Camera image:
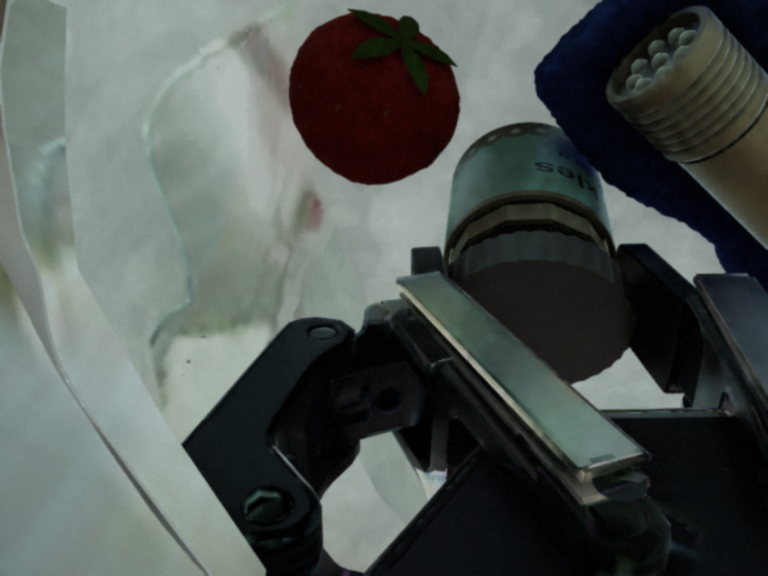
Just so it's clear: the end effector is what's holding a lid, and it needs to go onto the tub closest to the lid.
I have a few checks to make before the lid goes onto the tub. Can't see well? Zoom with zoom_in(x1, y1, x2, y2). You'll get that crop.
zoom_in(340, 210, 680, 550)
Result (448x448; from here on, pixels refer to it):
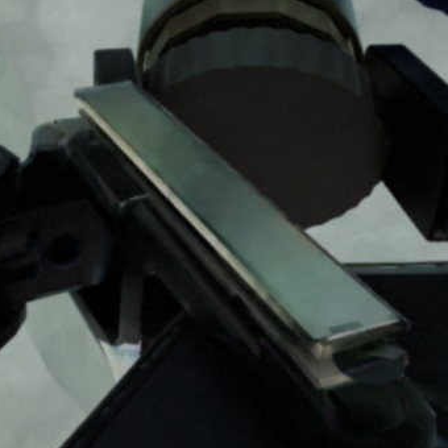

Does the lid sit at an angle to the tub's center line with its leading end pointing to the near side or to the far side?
near side

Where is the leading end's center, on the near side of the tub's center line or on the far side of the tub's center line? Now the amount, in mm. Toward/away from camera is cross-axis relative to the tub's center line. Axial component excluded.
near side, 1 mm

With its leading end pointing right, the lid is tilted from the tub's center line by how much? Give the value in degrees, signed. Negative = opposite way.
0

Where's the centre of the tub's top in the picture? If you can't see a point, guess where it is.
(248,99)

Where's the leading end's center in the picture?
(250,121)

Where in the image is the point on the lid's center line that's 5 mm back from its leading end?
(251,140)

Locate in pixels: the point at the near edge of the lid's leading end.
(246,26)

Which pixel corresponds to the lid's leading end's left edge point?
(126,125)

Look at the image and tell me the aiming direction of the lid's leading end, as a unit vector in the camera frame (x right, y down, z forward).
[0.13, -0.71, 0.69]

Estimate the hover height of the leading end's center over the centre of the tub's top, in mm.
8 mm

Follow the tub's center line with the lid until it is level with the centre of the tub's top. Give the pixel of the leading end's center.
(249,96)

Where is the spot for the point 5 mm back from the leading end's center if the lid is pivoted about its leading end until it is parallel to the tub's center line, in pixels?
(251,139)

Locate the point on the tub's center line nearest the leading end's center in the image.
(249,123)

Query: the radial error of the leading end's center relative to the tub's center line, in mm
1 mm
